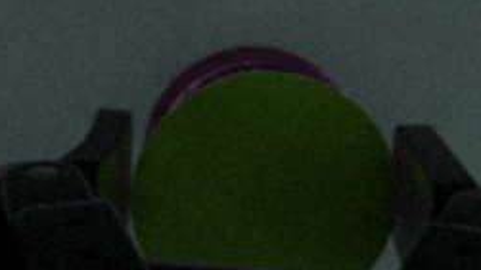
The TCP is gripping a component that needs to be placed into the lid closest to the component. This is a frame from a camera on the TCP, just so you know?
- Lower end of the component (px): x=254, y=147
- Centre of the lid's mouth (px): x=250, y=149
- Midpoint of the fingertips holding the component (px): x=262, y=163
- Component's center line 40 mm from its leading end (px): x=254, y=195
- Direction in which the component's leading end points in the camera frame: [0.04, -0.10, 0.99]
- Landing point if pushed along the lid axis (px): x=254, y=137
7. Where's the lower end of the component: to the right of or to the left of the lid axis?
Right
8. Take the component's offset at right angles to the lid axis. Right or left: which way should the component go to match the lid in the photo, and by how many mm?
Left, 0.9 mm
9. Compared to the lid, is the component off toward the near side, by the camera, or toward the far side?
Toward the near side, 2.7 mm.
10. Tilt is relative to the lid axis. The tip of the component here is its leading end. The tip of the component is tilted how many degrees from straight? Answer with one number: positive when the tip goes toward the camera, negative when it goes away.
-4°
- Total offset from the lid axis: 2.9 mm
